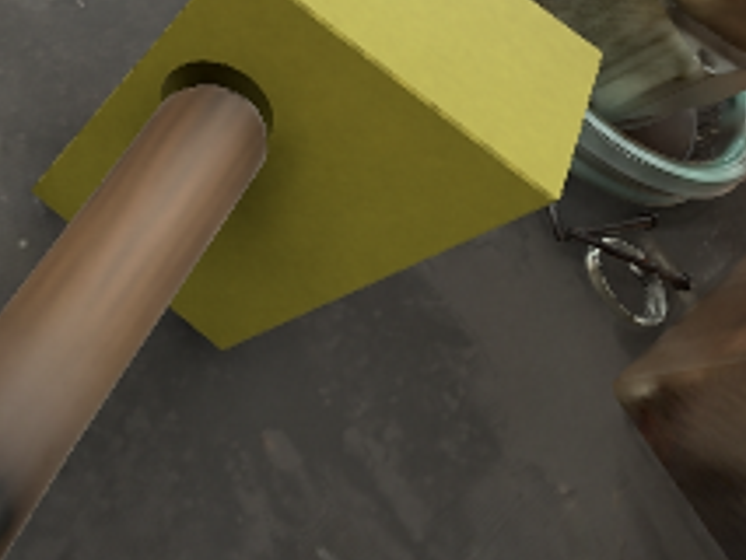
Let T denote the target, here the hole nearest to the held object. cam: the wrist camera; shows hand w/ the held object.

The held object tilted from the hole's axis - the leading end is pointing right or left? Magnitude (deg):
1 deg right
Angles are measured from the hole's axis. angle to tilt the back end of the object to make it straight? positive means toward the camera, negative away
+4°
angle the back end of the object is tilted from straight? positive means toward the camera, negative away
-4°
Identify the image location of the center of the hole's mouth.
(214, 110)
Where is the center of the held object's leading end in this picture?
(221, 119)
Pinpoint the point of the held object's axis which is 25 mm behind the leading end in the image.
(159, 204)
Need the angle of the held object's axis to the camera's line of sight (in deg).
47
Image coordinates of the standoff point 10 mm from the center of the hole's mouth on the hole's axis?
(192, 140)
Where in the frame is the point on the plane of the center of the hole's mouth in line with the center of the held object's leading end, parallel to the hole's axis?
(224, 115)
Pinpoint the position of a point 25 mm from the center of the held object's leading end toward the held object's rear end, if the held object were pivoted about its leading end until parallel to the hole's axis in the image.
(164, 200)
